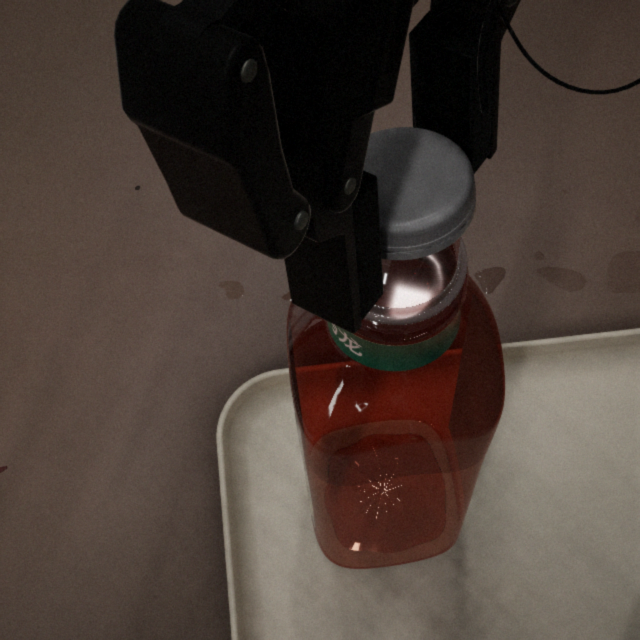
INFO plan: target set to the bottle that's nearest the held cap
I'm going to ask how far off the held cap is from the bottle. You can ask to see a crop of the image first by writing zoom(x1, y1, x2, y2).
zoom(340, 120, 560, 340)
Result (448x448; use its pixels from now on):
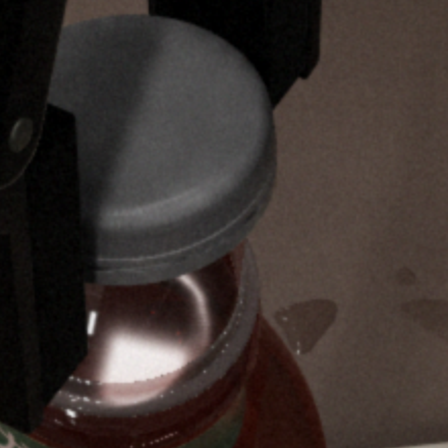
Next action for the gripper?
Tilt the held cap's top 5.1° to the right and 9.9° nearer to the camera, pivoting on its leading end. Move the held cap 1.0 mm to the left and 5.8 mm nearer to the camera. Then guide it straight on.
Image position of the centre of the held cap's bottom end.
(127, 171)
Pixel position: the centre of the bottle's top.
(116, 232)
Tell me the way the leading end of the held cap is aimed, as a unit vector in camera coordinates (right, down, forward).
[0.11, 0.59, 0.80]
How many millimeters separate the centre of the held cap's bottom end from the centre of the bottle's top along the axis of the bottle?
6.7 mm
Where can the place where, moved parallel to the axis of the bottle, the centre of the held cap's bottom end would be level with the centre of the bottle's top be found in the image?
(126, 197)
